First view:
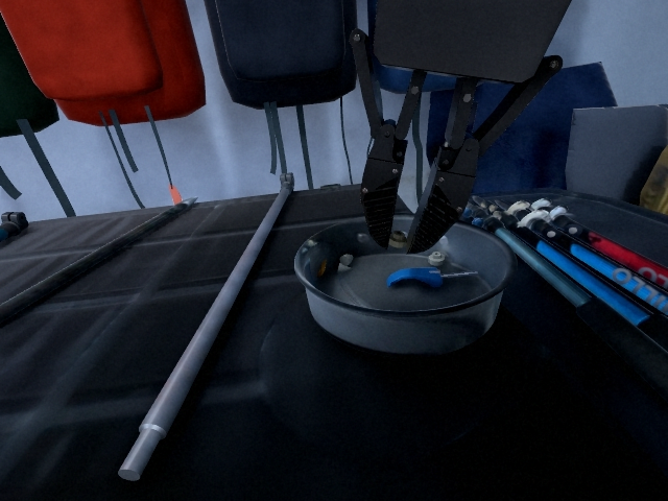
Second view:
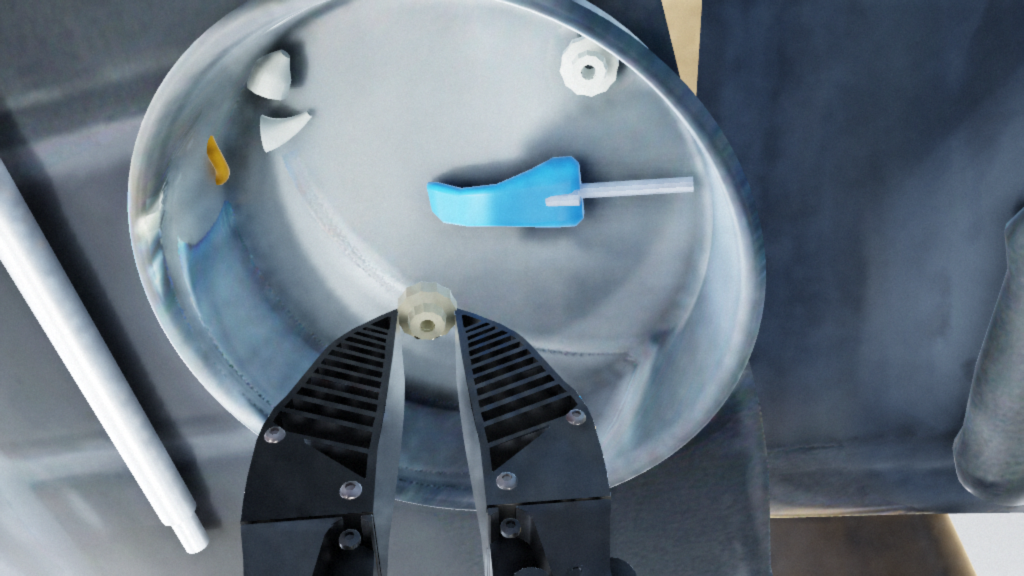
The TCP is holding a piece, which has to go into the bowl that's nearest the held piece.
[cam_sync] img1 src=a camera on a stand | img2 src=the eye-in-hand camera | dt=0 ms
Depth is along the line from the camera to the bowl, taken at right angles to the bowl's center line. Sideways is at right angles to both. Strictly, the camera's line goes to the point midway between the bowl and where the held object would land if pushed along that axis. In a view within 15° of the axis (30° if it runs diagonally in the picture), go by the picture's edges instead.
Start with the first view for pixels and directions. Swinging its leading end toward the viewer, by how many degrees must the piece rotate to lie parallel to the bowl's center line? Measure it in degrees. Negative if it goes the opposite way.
2
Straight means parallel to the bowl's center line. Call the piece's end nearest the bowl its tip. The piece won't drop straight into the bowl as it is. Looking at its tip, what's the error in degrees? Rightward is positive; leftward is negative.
-13°
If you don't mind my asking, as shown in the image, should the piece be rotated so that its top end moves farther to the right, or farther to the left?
Its top end should move 13° farther to the left.
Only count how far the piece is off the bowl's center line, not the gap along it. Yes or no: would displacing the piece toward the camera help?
Yes
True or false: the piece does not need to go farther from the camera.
True
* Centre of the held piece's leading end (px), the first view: (396, 243)
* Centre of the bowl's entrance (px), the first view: (397, 249)
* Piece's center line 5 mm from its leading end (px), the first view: (397, 237)
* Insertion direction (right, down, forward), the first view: [0.09, 0.88, 0.46]
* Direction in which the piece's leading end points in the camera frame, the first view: [-0.13, 0.84, 0.52]
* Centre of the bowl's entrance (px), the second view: (435, 296)
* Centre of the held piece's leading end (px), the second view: (426, 304)
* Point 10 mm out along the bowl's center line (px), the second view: (426, 319)
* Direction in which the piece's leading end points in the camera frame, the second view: [-0.11, -0.56, 0.82]
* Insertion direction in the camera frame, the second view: [0.12, -0.54, 0.83]
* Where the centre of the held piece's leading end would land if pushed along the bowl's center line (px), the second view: (431, 292)
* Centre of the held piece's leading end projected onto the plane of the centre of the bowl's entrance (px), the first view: (396, 249)
